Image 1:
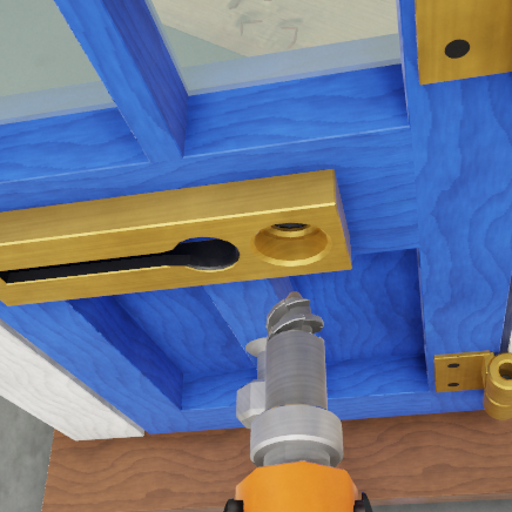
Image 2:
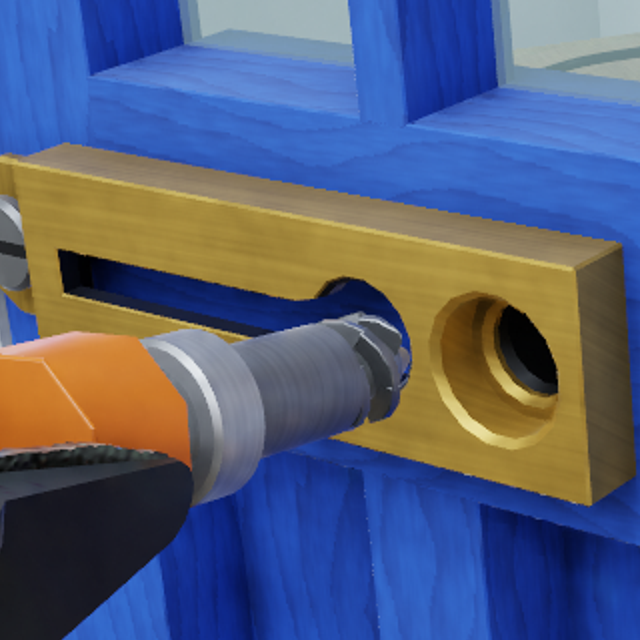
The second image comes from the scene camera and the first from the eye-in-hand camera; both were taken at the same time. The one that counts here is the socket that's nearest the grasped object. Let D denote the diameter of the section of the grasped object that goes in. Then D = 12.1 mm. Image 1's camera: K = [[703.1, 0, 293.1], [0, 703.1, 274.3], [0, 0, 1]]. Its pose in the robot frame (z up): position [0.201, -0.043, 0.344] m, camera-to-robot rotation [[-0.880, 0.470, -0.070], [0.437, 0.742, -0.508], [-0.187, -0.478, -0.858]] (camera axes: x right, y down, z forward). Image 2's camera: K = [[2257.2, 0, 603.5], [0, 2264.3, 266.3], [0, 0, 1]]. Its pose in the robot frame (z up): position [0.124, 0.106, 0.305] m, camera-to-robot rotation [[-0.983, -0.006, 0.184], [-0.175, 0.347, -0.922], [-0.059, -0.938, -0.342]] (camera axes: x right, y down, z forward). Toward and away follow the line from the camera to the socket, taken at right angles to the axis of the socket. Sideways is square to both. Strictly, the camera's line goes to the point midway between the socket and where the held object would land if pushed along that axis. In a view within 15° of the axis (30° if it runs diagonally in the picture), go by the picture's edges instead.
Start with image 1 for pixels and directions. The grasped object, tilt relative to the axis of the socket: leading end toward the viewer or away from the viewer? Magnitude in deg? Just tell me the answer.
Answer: 10° away
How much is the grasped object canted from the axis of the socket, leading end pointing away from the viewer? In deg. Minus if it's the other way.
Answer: 10
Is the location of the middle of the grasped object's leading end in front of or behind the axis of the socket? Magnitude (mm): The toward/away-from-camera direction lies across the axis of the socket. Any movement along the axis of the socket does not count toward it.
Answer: 9.1 mm in front
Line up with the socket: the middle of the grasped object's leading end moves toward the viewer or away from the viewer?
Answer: away
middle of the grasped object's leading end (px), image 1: (294, 293)
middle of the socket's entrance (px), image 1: (290, 244)
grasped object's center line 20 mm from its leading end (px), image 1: (295, 373)
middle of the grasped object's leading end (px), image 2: (403, 356)
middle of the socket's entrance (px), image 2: (495, 370)
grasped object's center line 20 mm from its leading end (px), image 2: (281, 391)
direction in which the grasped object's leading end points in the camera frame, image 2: [0.56, -0.14, 0.82]
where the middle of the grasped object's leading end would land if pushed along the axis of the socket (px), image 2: (504, 303)
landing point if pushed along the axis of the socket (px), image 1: (293, 223)
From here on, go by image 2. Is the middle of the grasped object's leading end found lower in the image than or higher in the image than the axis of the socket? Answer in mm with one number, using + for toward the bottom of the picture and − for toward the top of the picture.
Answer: -6.3
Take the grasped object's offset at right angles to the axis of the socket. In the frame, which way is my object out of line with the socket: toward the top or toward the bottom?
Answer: top
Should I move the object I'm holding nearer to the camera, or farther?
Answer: I should move it farther.
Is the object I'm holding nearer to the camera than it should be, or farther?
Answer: It's nearer than it should be.
